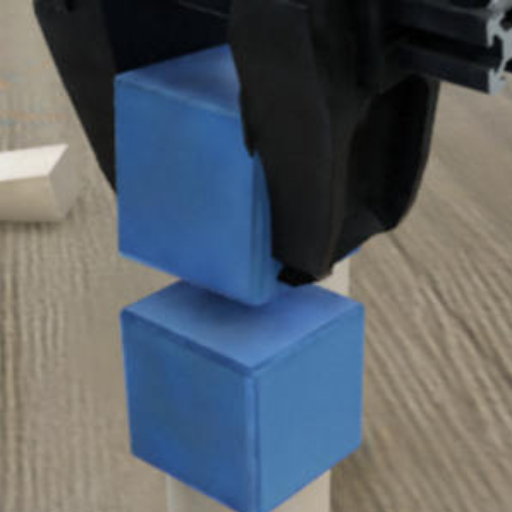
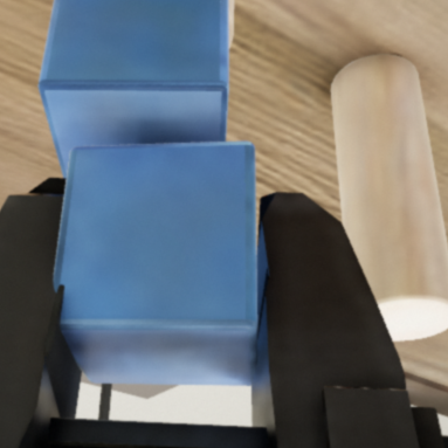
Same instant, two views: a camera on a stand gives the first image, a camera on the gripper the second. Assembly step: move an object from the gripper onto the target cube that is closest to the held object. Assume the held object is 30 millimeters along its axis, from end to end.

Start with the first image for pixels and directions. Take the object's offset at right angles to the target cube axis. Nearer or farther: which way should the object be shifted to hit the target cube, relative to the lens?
Nearer

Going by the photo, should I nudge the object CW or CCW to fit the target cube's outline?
Nudge it 5° CW.

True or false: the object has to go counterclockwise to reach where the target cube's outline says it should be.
False.

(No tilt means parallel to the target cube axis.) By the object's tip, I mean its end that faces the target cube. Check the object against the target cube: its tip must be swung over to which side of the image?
Right

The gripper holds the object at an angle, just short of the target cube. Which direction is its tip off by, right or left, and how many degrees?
Left, 3 degrees

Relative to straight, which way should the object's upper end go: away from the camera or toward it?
Its upper end should go toward the camera.

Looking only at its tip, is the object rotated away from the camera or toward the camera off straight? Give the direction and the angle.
Toward the camera, 2°

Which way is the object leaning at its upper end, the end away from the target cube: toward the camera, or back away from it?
Back away from it

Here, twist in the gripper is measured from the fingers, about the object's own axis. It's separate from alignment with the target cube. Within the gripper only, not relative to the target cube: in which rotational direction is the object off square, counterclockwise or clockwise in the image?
Counterclockwise

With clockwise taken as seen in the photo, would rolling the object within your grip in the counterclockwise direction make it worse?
Yes

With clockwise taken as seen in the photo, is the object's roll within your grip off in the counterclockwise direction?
Yes
